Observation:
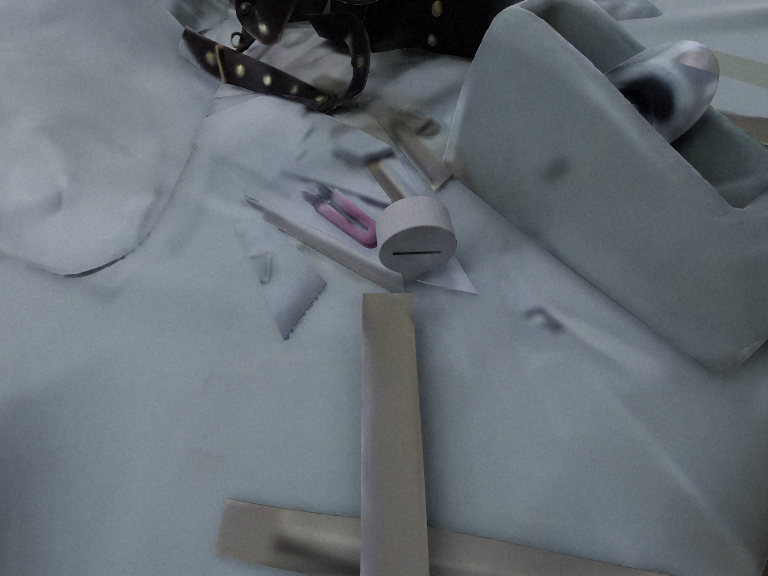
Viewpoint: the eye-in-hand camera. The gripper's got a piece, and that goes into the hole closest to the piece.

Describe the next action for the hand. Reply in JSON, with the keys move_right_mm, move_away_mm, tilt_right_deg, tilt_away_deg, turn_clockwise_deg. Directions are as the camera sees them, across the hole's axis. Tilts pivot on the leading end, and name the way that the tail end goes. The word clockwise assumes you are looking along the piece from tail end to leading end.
{"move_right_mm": 19.7, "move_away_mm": -0.2, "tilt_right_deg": 4, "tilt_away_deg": -4, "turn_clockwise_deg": 5}
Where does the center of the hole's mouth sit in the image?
(417, 252)
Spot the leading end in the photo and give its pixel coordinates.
(387, 292)
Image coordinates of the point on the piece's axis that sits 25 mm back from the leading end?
(389, 337)
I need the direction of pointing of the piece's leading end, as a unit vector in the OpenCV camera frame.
[-0.02, -0.91, 0.42]
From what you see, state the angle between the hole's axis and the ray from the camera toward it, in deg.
55
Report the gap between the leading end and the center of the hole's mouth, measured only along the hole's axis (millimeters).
23
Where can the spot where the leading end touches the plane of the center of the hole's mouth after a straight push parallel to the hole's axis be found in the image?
(384, 258)
